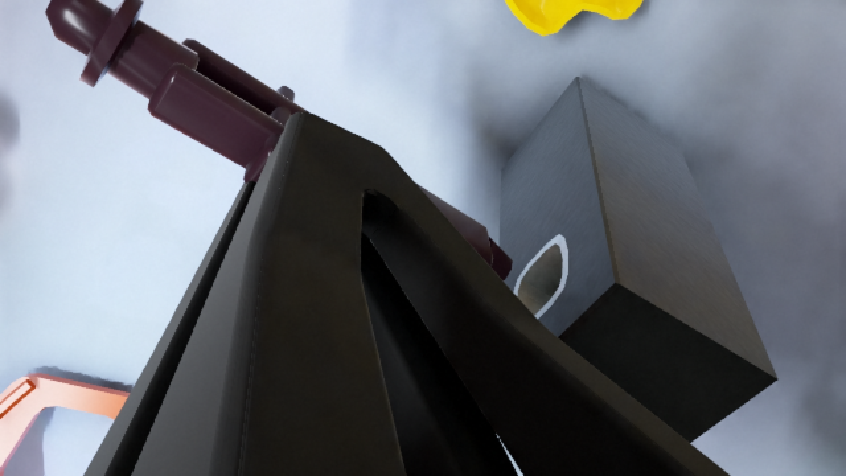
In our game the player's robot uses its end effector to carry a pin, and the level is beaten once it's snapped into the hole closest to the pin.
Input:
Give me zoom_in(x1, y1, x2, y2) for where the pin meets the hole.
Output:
zoom_in(390, 190, 600, 400)
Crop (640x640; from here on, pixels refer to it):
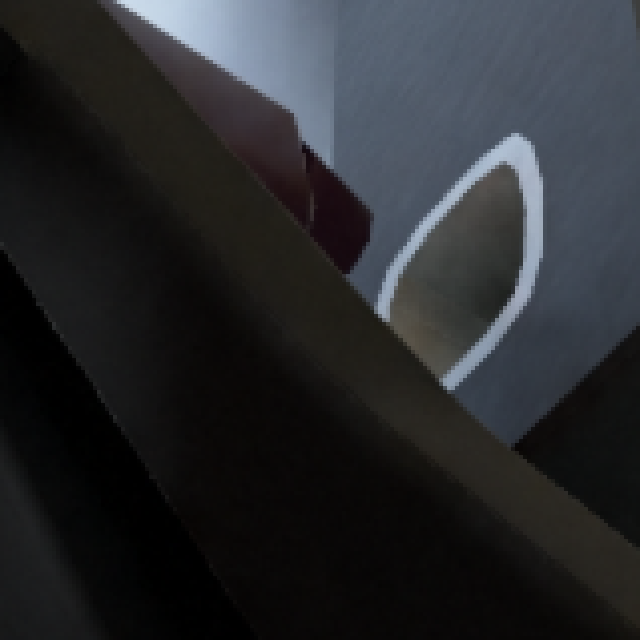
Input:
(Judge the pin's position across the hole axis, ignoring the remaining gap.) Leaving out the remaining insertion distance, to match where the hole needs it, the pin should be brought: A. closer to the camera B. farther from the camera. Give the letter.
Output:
B
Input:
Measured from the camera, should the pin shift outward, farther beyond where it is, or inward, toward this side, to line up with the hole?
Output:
Outward
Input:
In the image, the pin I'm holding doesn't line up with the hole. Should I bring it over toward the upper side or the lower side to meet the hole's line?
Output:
upper
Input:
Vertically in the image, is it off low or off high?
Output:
Low
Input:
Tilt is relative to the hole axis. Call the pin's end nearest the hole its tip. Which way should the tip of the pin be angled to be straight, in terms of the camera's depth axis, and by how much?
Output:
Toward the camera, 13°
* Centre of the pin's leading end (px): x=333, y=248
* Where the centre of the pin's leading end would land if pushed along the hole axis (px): x=454, y=318
